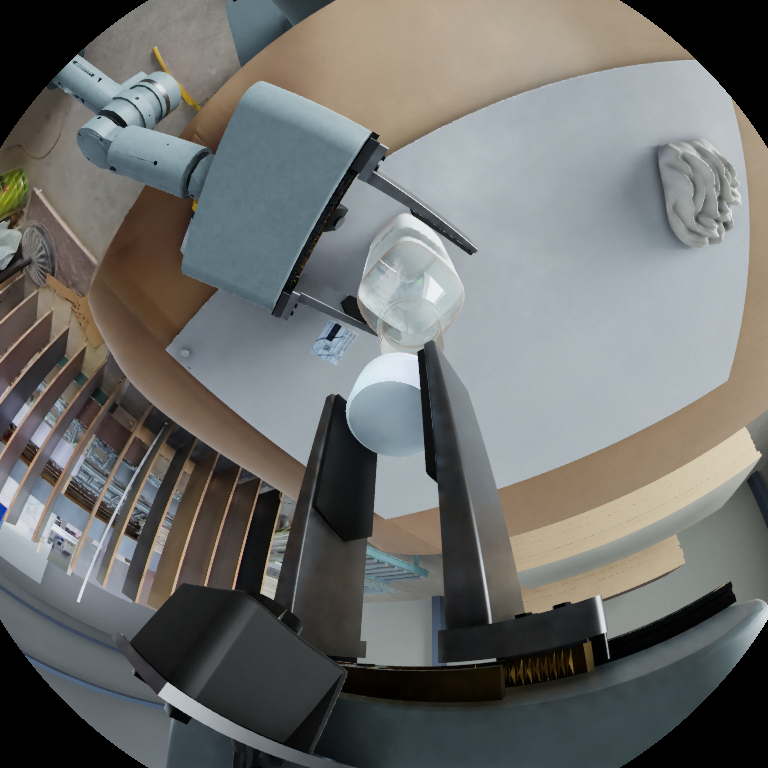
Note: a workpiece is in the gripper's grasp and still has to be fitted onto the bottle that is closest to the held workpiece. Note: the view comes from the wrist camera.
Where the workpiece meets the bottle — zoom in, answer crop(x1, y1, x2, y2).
crop(290, 230, 520, 460)
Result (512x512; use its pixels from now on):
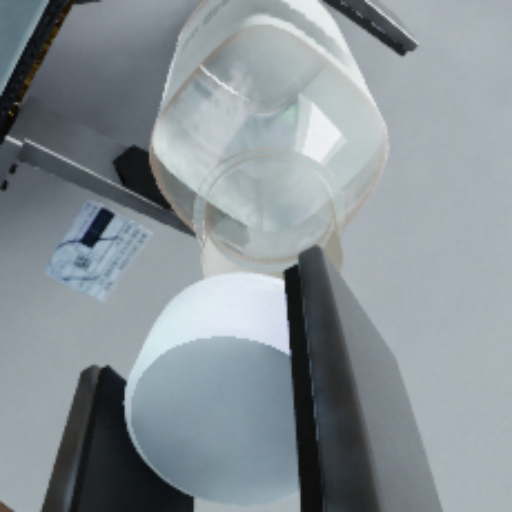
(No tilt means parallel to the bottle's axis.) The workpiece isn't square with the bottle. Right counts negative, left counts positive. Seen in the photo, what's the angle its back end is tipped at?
6.7°
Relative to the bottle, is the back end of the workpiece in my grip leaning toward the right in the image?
No
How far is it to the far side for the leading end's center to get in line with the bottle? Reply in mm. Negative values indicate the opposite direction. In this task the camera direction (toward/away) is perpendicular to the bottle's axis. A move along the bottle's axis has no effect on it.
3.1
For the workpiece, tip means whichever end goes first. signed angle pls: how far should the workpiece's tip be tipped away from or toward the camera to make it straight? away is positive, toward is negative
-12.8°
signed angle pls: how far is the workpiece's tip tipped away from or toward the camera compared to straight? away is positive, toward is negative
+12.8°
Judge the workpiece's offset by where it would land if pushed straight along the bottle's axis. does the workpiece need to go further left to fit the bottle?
no
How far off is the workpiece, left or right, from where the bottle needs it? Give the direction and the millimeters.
6.0 mm left
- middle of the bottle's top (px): [272, 262]
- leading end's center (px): [246, 363]
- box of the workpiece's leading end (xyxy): [150, 272, 346, 442]
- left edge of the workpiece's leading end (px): [150, 360]
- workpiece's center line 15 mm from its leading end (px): [235, 408]
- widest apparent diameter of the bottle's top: 141 px
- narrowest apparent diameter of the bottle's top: 115 px
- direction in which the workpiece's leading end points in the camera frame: [0.17, -0.49, 0.86]
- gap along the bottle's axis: 37.0 mm
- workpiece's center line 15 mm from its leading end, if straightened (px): [246, 423]
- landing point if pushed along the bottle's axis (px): [246, 252]
